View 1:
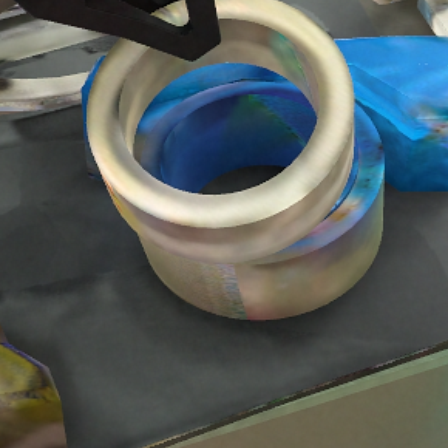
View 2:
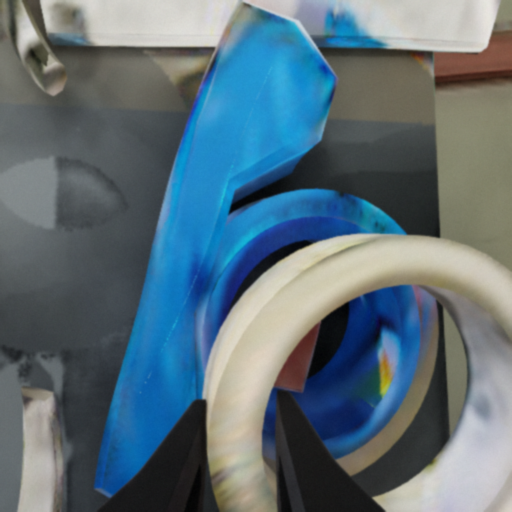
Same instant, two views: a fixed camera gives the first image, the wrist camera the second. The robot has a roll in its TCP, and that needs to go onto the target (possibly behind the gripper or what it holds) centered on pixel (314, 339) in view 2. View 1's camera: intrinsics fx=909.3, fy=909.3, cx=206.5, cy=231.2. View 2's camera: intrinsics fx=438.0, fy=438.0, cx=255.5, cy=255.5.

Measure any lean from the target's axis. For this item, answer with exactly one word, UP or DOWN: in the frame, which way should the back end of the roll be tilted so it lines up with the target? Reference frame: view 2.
UP
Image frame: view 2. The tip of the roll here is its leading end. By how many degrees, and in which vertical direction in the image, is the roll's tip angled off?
5° up
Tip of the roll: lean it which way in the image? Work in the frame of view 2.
Right
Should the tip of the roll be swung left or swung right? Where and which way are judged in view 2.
It should be swung right.
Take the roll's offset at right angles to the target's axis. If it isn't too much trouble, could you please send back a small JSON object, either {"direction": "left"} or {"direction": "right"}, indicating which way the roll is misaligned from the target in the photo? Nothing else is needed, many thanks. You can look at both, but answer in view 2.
{"direction": "right"}
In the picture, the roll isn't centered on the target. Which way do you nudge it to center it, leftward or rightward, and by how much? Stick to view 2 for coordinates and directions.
Leftward, 9 mm
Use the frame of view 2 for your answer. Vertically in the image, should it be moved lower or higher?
Higher
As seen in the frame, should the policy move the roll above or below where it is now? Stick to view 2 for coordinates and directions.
Above
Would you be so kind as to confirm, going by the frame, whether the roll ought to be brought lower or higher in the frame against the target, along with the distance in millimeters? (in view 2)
Higher, 11 mm
